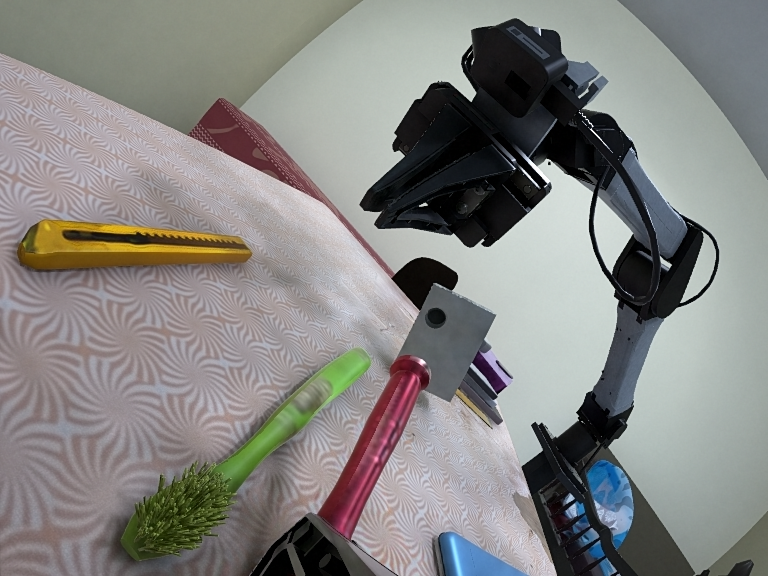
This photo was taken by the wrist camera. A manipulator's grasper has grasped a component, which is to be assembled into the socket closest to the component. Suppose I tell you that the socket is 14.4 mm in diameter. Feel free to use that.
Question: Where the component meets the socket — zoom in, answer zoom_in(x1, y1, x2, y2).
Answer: zoom_in(310, 300, 510, 500)
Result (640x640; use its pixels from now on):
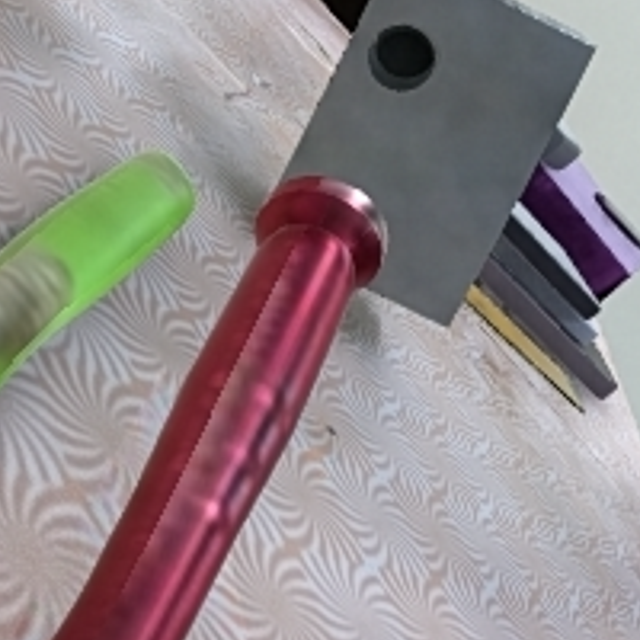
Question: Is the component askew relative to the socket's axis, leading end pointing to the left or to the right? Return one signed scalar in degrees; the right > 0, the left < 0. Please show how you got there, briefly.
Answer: Leading end at (327, 224)
50 mm back along its center line: (135, 610)
If it were straight, that would be at (241, 405)
The difference has a component of 126.1 px to the left
At about 14.27 px/mm, that's 126.1 / 14.27 = 8.8 mm
Its tail end leans asin(8.8 / 50) = 10° that way, so its leading end points to the right
Answer: 10
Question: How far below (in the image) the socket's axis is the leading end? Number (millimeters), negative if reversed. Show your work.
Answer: Leading end at (327, 224), socket at (401, 58)
Gap along the axis ≈ 140.0 mm
Pushed straight in, it lands at (396, 70)
Its miss has a component of 11.9 px toward the bottom of the picture
Scale that way ≈ 4.6 px/mm
Offset = 11.9 / 4.6 = 2.6 mm
Answer: 2.6
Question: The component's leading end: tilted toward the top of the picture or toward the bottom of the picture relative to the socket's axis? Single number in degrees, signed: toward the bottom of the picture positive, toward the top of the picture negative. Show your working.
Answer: Leading end at (327, 224)
50 mm back along its center line: (135, 610)
If it were straight, that would be at (241, 405)
The difference has a component of 247.5 px toward the bottom of the picture
At about 12.47 px/mm, that's 247.5 / 12.47 = 19.8 mm
Its tail end leans asin(19.8 / 50) = 23° that way, so its leading end points toward the top of the picture
Answer: -23
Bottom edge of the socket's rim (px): (401, 91)
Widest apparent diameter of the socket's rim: 67 px
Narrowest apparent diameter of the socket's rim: 66 px
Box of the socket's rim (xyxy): [367, 24, 434, 91]
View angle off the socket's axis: 7 deg
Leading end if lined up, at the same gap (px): (337, 200)
